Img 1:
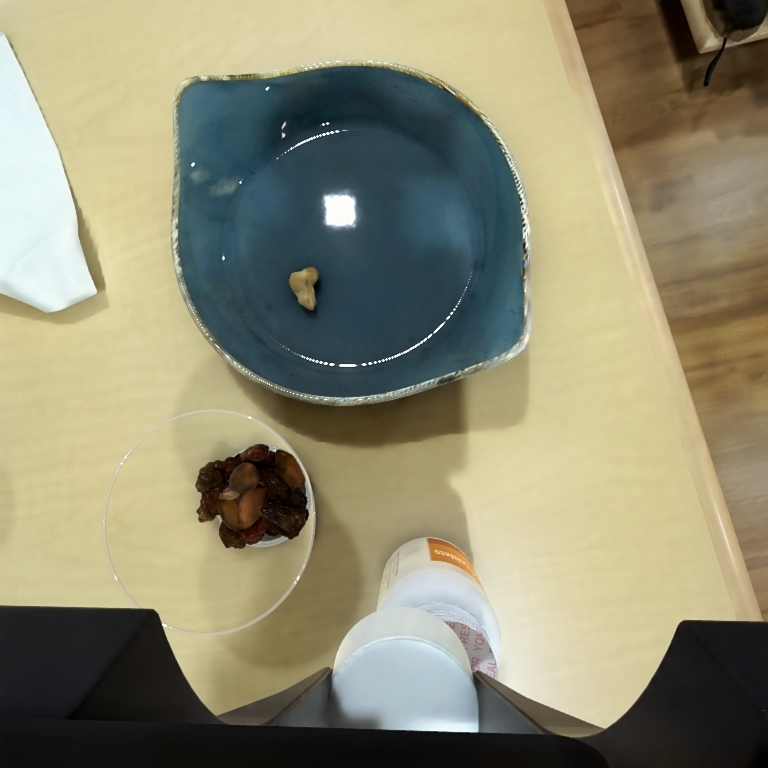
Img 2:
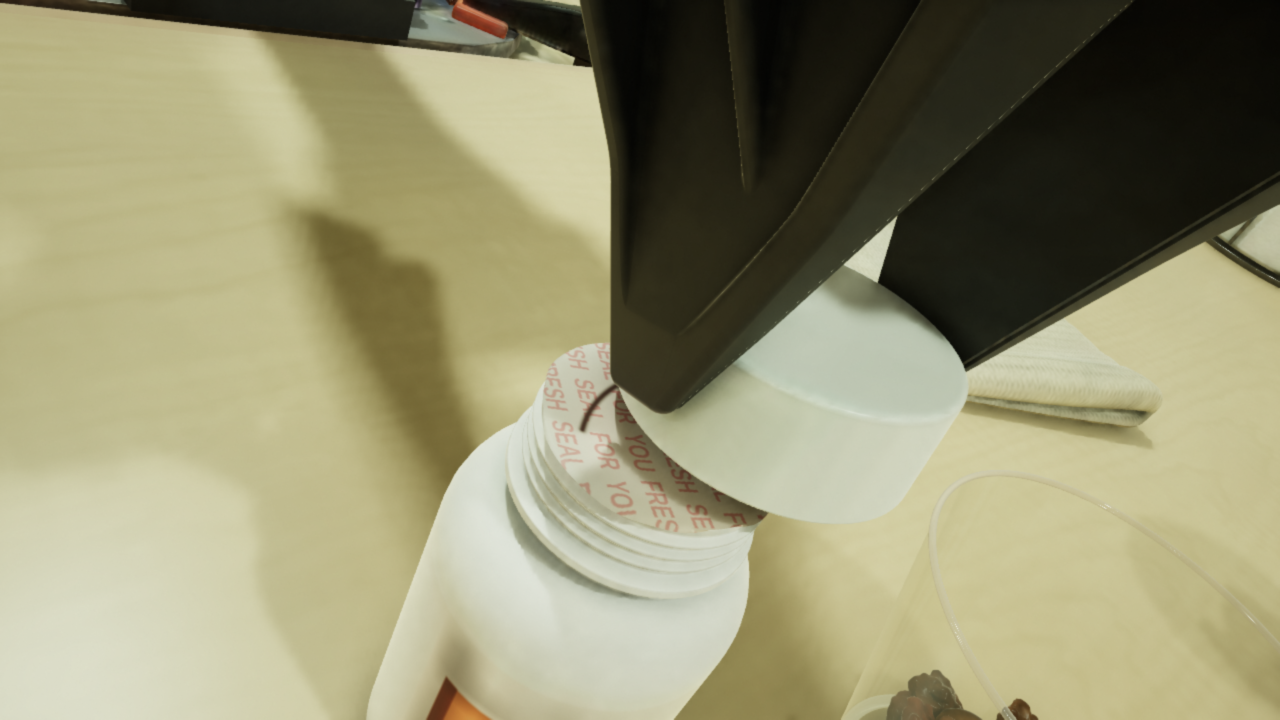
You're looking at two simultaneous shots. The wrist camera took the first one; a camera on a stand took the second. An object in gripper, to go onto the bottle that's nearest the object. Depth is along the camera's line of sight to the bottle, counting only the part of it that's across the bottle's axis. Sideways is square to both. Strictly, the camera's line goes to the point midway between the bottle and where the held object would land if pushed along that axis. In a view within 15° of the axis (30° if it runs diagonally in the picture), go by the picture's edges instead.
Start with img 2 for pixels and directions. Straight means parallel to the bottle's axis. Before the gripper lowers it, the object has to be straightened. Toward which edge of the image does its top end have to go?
Right
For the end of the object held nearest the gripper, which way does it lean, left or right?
left
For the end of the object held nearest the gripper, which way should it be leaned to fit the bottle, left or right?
right
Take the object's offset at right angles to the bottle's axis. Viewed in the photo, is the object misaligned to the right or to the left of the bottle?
Right
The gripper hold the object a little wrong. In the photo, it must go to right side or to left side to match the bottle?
Left side
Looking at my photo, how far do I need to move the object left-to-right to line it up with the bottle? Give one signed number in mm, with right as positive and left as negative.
-10 mm
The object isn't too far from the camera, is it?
Yes, it is.
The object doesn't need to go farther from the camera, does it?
No, it doesn't.
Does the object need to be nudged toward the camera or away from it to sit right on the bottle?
Toward it
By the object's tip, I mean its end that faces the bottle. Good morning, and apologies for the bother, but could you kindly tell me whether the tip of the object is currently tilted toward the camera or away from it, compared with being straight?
Toward
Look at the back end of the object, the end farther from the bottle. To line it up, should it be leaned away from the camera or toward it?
Toward it
